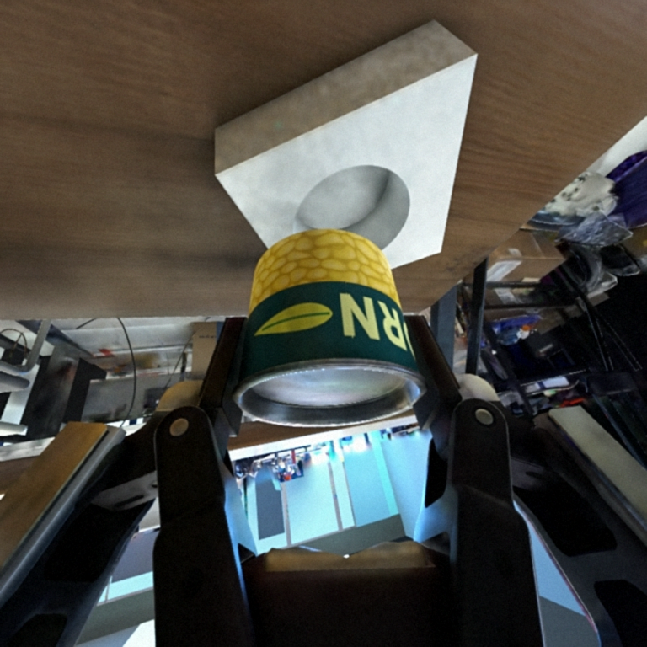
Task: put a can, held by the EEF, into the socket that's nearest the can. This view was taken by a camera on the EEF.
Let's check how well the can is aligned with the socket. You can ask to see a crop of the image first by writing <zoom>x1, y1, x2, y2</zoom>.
<zoom>100, 170, 440, 510</zoom>
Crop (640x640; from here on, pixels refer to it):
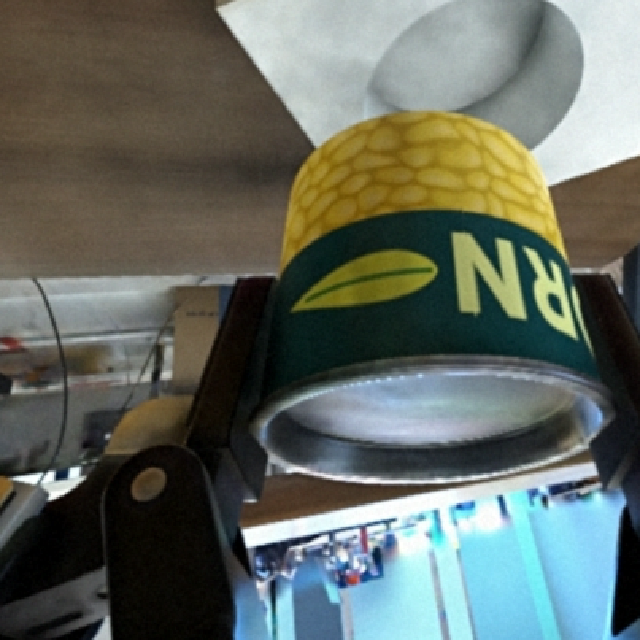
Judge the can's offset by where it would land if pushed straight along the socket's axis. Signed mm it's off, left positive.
23 mm
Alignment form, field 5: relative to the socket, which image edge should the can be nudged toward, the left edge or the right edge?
Right edge
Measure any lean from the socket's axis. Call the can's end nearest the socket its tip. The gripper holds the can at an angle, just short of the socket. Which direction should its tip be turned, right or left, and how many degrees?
Left, 6.8 degrees
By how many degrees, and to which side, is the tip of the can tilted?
6.8° to the right
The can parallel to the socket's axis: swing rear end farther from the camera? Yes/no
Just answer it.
yes
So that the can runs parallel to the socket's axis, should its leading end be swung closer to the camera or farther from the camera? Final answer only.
closer
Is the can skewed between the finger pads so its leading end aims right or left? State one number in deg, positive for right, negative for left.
-0.5
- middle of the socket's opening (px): (473, 104)
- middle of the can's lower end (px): (419, 218)
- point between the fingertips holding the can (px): (424, 288)
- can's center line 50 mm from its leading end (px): (430, 411)
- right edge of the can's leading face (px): (546, 189)
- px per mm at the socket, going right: 3.5
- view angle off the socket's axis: 44.2 degrees
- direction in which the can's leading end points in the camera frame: [-0.04, -0.83, 0.56]
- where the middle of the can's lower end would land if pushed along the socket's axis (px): (395, 117)
